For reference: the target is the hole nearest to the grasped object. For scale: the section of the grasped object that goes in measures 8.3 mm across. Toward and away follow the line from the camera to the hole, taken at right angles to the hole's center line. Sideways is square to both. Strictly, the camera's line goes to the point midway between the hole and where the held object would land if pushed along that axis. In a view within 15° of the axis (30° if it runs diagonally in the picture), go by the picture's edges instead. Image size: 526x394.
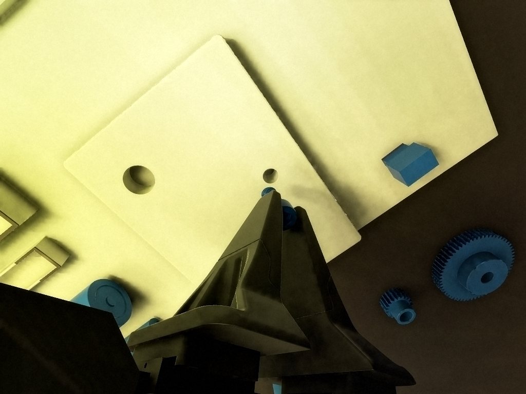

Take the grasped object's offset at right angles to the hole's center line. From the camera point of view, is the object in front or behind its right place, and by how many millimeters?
Behind, 1.8 mm
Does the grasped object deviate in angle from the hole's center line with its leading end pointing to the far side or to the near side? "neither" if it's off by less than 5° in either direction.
neither
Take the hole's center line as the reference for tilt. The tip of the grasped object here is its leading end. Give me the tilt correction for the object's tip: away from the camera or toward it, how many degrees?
Away from the camera, 3.9°
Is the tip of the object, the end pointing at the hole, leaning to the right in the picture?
No
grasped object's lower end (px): (268, 193)
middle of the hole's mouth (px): (270, 176)
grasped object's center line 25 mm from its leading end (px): (281, 215)
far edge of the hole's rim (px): (273, 182)
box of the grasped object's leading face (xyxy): [261, 186, 276, 200]
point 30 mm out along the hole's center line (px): (280, 195)
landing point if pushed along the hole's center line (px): (264, 182)
